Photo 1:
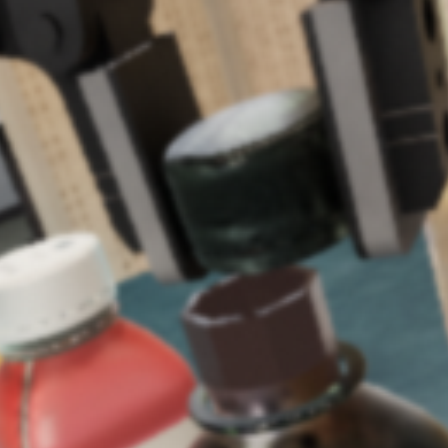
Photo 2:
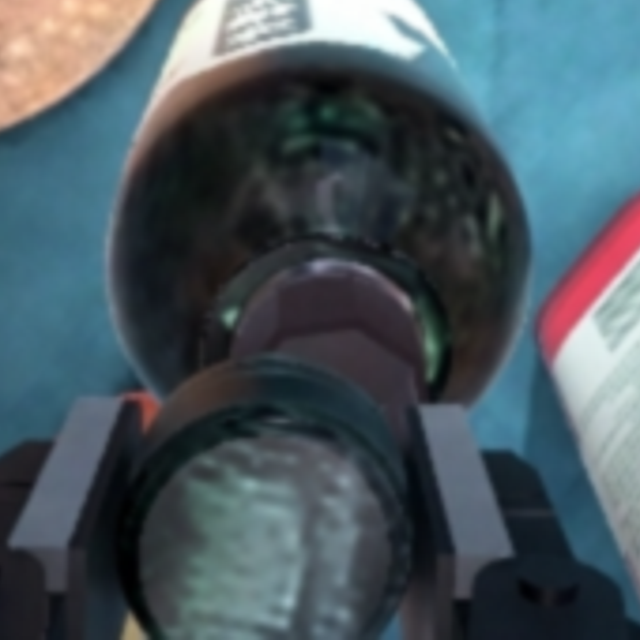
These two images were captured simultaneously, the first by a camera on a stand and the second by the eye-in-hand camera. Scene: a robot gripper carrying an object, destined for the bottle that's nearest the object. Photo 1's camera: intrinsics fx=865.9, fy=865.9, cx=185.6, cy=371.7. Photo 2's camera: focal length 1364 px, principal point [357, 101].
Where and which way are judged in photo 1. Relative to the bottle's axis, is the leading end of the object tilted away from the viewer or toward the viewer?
Away
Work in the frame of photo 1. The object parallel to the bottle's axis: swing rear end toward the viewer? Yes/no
No
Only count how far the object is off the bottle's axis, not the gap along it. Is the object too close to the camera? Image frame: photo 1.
No.
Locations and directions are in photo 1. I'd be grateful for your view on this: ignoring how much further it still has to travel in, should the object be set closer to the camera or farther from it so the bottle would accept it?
closer
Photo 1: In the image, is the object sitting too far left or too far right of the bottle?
Right
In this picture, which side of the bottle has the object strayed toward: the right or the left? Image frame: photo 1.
It has strayed toward the right.
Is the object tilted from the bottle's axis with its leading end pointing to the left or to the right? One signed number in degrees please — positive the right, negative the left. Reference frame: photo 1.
2.8
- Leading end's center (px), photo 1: [282, 230]
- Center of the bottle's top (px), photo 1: [248, 292]
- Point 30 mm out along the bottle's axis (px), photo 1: [195, 114]
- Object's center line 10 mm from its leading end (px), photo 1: [264, 173]
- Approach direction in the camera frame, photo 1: [0.30, 0.87, 0.38]
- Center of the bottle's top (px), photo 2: [332, 413]
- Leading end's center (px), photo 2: [268, 482]
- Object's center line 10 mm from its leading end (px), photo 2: [267, 519]
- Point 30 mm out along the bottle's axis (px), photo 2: [343, 556]
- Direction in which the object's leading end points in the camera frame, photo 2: [-0.05, -0.10, 0.99]
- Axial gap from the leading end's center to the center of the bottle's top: 8.3 mm
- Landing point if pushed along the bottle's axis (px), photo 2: [269, 446]
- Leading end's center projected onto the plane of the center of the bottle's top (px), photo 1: [295, 276]
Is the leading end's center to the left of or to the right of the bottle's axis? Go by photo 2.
Left
